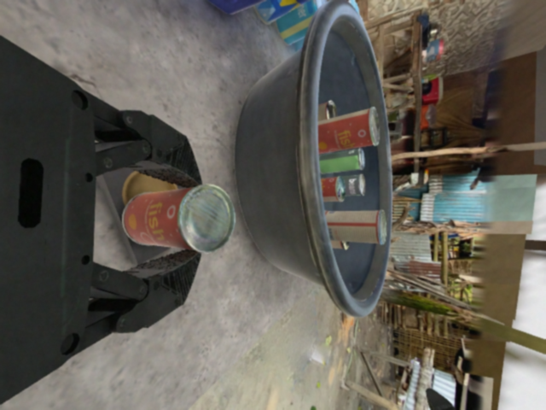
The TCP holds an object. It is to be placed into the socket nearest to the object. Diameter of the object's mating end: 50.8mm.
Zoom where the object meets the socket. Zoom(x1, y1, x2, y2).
zoom(40, 150, 240, 350)
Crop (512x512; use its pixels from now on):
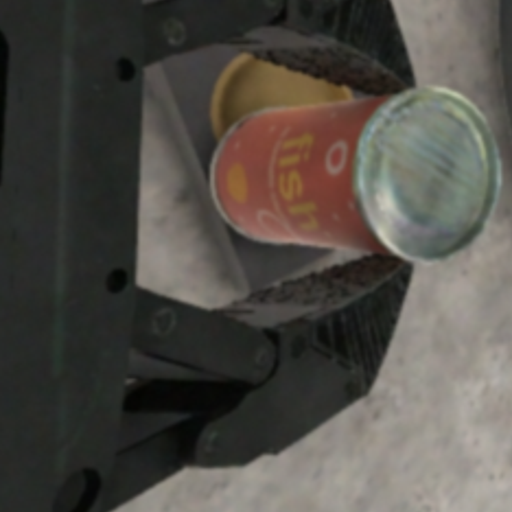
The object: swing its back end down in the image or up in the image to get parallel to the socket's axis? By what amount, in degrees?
Down, 0.5 degrees
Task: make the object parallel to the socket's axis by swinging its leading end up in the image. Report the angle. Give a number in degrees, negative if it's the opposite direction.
0.5
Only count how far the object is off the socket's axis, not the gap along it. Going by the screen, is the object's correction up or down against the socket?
The correction is up on the screen.
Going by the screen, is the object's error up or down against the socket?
The error is down on the screen.
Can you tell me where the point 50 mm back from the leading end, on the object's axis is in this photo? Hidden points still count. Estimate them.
(362, 174)
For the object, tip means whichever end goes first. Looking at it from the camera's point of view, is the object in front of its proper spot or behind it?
front
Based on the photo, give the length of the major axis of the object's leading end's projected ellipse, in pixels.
139 px
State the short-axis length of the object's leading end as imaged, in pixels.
134 px
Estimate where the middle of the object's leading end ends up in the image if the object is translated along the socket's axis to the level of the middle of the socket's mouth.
(274, 174)
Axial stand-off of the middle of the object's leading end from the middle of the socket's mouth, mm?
7.8 mm
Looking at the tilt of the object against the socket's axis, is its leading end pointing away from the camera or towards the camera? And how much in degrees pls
Away, 0.6 degrees
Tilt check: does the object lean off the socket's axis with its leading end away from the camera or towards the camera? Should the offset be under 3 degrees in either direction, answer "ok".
ok
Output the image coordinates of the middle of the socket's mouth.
(290, 115)
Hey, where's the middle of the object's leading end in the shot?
(284, 174)
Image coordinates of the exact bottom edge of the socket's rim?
(294, 180)
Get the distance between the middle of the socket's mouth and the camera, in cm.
26.4 cm
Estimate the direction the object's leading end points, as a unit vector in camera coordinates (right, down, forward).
[-0.81, 0.04, 0.58]
